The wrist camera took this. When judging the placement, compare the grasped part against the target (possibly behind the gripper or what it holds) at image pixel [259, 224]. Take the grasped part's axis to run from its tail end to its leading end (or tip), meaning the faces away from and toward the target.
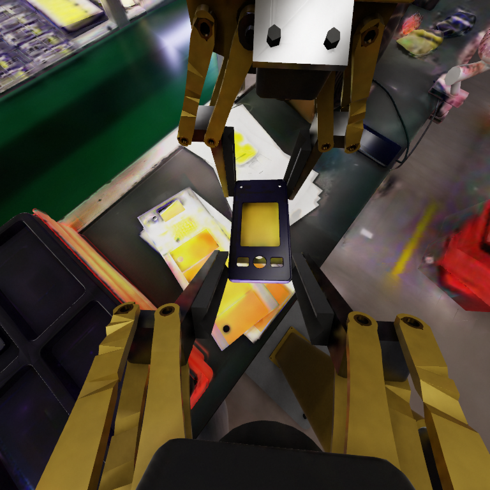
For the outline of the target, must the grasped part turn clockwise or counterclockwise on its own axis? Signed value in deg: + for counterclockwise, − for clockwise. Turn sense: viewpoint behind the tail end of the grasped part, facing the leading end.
0

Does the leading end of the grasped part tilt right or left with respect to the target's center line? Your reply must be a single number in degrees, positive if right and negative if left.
5

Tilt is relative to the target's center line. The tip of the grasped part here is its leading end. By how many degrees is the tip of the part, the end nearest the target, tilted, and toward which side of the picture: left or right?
5° to the right

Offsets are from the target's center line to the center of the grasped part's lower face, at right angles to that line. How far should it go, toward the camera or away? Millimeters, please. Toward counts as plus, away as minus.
-7.9 mm

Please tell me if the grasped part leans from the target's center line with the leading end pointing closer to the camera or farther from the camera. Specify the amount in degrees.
closer, 4 degrees

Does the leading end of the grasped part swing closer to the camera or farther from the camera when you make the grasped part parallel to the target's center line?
farther

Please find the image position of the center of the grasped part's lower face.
x=260, y=227

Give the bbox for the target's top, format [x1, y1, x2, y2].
[234, 189, 282, 264]

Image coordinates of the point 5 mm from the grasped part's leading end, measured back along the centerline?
x=260, y=225

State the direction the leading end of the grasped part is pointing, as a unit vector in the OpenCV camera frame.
[0.07, 0.38, 0.92]

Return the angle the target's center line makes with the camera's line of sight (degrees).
24 degrees

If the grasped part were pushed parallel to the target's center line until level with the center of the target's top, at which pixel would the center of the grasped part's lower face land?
x=258, y=232

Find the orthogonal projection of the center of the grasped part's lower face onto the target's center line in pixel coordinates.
x=260, y=219
